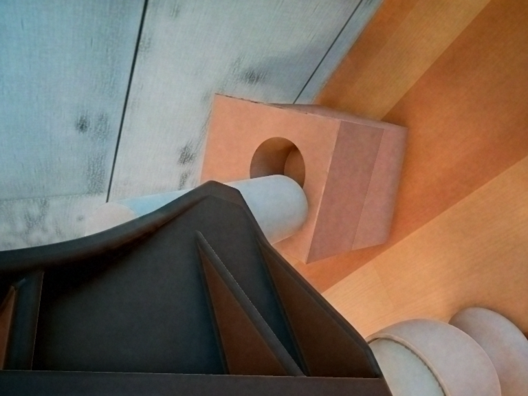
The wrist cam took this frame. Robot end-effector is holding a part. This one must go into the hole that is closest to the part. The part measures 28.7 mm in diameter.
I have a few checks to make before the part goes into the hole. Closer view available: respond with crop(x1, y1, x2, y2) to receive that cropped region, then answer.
crop(160, 90, 370, 300)
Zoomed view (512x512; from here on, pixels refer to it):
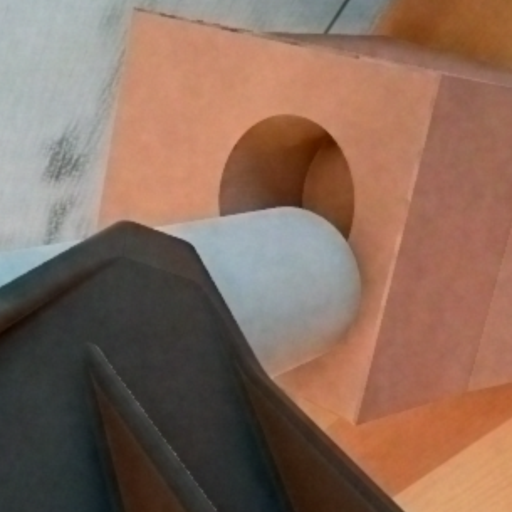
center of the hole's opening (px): x=282, y=202
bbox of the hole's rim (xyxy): [218, 114, 354, 288]
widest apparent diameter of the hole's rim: 174 px
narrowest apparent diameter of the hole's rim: 135 px
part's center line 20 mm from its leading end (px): x=234, y=301
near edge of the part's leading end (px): x=361, y=280
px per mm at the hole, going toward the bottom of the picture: 5.3
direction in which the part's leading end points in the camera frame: [0.51, -0.13, 0.85]
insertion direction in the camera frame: [0.65, -0.05, 0.76]
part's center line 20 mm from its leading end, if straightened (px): x=217, y=291
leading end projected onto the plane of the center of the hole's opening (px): x=300, y=282

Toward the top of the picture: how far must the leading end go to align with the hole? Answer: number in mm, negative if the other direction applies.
+15

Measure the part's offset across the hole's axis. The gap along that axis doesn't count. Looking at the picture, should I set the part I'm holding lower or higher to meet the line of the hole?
higher

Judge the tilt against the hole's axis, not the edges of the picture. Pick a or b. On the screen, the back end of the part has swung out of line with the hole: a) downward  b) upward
a

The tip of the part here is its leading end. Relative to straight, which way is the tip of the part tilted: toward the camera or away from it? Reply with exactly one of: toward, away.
away

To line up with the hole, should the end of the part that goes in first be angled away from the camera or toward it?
toward

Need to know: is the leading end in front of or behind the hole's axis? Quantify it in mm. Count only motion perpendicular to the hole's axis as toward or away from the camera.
in front, 3 mm

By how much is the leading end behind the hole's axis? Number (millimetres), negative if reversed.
-3
